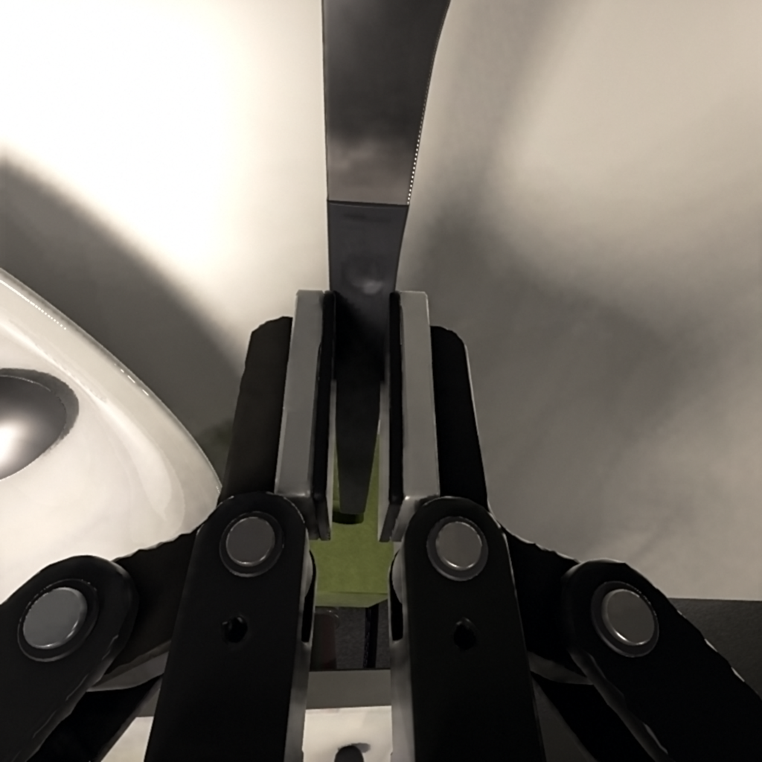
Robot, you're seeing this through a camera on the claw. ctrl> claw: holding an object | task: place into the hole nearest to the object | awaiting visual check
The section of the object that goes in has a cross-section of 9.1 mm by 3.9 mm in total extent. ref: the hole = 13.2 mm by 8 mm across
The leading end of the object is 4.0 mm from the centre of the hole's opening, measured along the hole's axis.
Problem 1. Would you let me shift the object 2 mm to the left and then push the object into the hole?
No. Tilt the object's back end 13° to the right and 5° toward the bottom of the picture, pivoting on its leading end. Then make that move, and guide it straight in.

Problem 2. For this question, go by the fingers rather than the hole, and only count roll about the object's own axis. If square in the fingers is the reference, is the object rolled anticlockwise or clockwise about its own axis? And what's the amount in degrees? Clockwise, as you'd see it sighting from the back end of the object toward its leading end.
0°

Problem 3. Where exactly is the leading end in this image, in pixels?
(352, 510)

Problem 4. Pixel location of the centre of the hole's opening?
(345, 512)

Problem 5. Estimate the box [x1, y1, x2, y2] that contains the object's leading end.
[339, 504, 364, 515]

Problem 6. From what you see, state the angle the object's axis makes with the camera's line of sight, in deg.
22

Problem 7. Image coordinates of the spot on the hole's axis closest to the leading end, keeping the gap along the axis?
(348, 509)

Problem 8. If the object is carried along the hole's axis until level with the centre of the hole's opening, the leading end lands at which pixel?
(349, 513)
